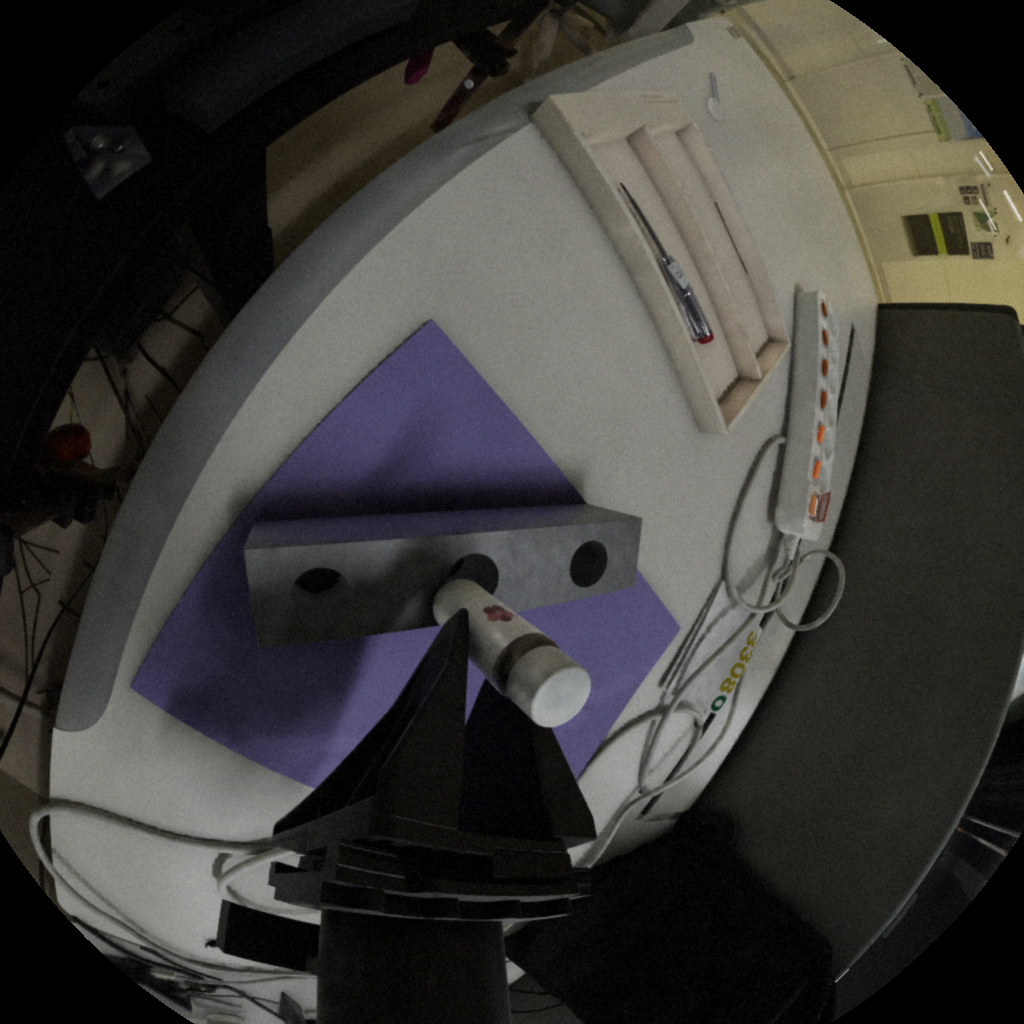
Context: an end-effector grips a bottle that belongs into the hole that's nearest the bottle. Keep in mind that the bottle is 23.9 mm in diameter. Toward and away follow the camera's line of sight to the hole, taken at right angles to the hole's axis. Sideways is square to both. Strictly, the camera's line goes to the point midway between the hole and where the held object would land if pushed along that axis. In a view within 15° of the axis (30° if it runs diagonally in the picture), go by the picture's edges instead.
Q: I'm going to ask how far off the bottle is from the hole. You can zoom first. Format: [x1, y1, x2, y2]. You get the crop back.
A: [390, 510, 600, 720]
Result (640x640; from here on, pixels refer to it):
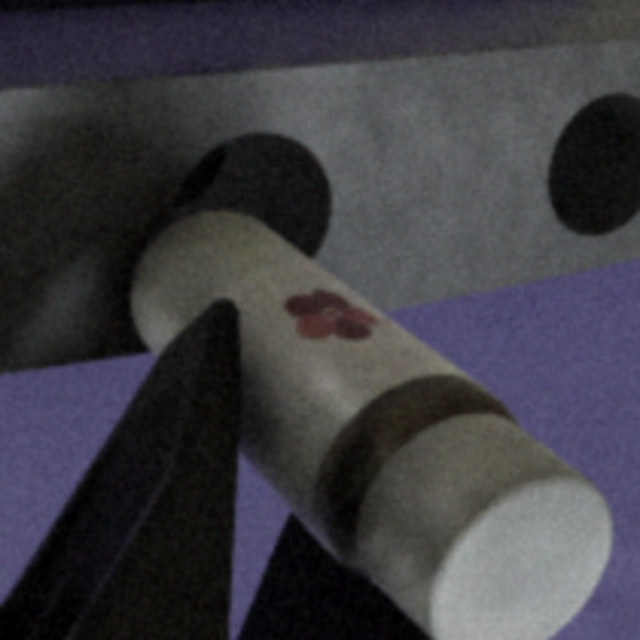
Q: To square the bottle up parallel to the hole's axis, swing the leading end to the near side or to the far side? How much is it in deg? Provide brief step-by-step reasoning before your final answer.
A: Leading end at (205, 284)
50 mm back along its center line: (379, 445)
If it were straight, that would be at (379, 447)
The difference has a component of 1.5 px to the near side
At about 6.78 px/mm, that's 1.5 / 6.78 = 0.2 mm
Its back end leans asin(0.2 / 50) = 0° that way
Answer: 0°
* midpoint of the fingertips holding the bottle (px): (289, 373)
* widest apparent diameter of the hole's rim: 175 px
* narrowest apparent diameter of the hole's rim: 151 px
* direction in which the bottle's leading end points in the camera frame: [-0.49, -0.17, 0.86]
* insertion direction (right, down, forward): [-0.49, -0.17, 0.86]
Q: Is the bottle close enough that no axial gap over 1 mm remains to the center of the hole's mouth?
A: yes
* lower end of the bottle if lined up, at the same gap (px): (255, 219)
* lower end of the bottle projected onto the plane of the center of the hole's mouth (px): (203, 283)
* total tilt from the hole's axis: 0°
